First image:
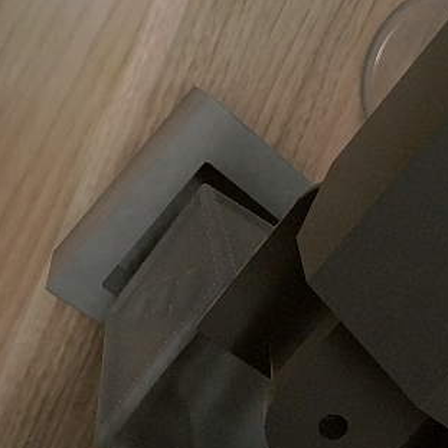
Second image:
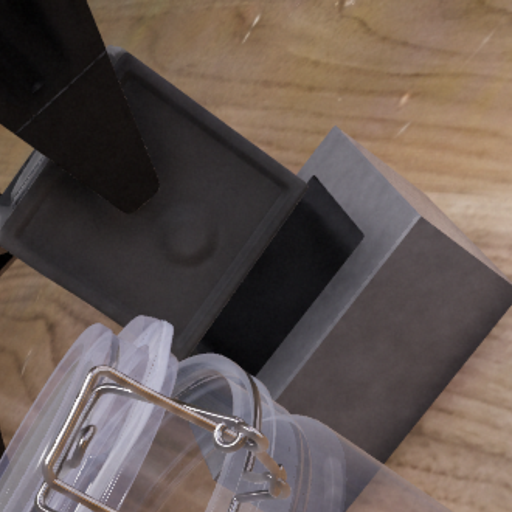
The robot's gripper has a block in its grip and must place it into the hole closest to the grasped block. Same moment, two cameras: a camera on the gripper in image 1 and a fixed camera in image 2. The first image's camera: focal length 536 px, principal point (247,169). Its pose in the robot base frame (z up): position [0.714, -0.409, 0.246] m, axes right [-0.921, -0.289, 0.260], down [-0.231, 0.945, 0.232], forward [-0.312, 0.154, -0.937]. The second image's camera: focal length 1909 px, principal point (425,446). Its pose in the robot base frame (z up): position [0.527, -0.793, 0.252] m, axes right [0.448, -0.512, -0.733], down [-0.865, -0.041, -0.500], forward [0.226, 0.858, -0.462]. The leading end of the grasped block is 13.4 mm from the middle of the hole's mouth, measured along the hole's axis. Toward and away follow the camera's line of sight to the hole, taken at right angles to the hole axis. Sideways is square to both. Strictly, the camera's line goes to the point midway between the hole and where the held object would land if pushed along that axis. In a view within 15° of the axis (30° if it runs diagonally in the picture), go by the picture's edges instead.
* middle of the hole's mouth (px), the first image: (213,267)
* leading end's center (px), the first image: (222,285)
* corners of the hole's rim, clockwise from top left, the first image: (206,160), (317,251), (220,364), (99,285)
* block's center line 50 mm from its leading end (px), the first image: (248,396)
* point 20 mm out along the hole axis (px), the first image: (226,292)
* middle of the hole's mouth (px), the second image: (272,288)
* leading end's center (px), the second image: (230,261)
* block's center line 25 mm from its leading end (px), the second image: (151,205)
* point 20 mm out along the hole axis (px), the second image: (212,246)
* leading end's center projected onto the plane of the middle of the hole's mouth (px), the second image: (270,288)
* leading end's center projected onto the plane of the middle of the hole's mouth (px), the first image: (214,269)

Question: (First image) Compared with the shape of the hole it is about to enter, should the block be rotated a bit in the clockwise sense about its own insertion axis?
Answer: Yes

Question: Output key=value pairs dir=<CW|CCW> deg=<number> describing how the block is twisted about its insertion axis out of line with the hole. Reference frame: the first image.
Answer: dir=CCW deg=6

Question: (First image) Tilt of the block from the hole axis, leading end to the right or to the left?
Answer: right

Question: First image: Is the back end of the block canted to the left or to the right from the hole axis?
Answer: left

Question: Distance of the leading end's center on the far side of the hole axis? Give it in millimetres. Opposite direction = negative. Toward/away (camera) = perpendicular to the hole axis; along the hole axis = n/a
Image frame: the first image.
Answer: 0.7

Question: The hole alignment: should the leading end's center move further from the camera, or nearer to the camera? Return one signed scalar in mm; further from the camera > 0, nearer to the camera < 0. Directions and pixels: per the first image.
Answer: -0.7
